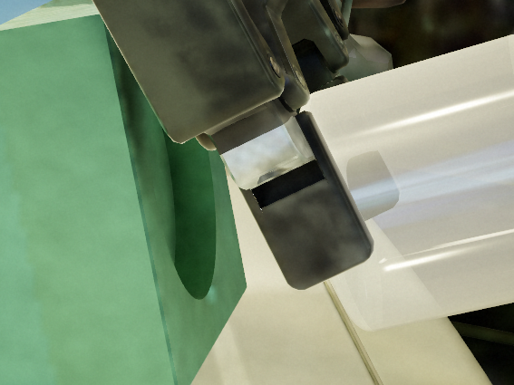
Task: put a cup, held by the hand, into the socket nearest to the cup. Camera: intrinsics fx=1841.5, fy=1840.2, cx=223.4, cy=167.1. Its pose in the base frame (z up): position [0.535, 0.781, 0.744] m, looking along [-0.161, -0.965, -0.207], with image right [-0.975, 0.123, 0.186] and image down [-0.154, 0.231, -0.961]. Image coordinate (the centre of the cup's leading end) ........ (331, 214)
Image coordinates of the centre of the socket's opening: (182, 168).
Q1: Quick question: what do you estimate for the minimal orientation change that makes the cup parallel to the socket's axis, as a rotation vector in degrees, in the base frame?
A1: [-2, -6, 0]
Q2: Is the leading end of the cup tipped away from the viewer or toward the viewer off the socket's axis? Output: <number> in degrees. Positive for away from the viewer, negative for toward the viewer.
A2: 1
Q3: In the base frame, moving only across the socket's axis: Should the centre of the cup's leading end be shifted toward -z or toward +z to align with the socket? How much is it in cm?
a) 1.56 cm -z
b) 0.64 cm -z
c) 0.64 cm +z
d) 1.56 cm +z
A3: d
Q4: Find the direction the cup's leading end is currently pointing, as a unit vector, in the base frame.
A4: [0.85, -0.28, -0.46]
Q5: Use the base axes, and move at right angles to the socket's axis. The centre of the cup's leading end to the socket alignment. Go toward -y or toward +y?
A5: -y
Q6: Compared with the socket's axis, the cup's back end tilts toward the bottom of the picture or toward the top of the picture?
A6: Up
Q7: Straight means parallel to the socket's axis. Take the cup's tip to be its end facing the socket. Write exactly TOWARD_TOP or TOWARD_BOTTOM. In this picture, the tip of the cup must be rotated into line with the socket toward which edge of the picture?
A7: TOWARD_TOP
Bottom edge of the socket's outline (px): (201, 299)
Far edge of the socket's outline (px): (210, 166)
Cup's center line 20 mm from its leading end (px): (408, 195)
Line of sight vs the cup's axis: 80°
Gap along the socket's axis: 3.64 cm
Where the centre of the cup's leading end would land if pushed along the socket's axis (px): (191, 234)
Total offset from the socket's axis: 1.70 cm
